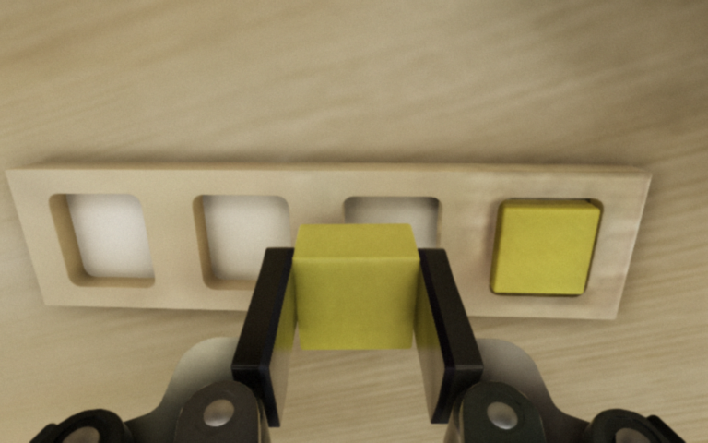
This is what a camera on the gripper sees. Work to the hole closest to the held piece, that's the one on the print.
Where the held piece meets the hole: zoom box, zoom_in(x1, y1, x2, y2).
zoom_in(250, 100, 540, 390)
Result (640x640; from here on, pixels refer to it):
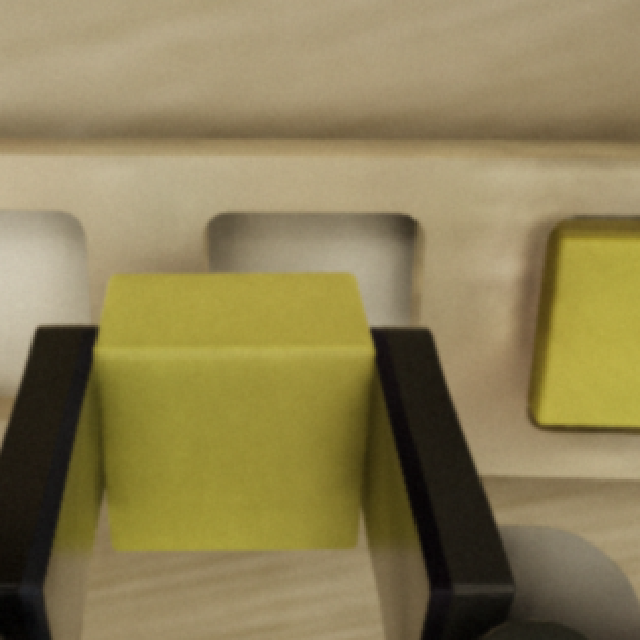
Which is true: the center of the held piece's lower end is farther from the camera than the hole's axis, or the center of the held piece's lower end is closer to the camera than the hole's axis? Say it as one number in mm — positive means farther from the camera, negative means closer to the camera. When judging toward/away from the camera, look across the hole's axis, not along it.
-2.6
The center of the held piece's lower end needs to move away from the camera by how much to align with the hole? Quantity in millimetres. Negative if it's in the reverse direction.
2.6
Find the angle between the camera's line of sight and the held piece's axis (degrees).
36.0 degrees
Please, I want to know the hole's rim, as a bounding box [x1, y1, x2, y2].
[201, 212, 426, 429]
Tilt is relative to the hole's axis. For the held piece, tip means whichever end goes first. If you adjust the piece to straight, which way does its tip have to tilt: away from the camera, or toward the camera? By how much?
Away from the camera, 10.0 degrees
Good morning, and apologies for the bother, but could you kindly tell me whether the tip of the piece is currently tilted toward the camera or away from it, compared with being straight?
Toward
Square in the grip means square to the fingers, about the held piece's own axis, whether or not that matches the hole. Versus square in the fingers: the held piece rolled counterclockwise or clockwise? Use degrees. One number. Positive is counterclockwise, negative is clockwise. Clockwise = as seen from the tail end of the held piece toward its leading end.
0.8
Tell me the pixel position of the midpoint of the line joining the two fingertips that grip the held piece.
(232, 371)
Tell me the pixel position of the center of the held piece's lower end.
(232, 369)
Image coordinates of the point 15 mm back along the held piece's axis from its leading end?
(233, 445)
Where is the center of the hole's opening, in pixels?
(310, 324)
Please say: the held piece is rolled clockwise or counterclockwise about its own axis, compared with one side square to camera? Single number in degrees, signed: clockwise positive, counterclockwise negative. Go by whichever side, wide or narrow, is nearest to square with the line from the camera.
0.5
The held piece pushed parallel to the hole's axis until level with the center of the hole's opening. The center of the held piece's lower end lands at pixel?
(240, 307)
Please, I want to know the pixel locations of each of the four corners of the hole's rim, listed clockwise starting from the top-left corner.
(201, 212), (426, 213), (412, 429), (206, 425)
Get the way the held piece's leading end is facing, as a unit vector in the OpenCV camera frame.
[-0.01, -0.49, 0.87]
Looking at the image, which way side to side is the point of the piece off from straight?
Left
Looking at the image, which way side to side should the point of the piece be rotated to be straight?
Right
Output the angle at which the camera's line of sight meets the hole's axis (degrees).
23.1 degrees
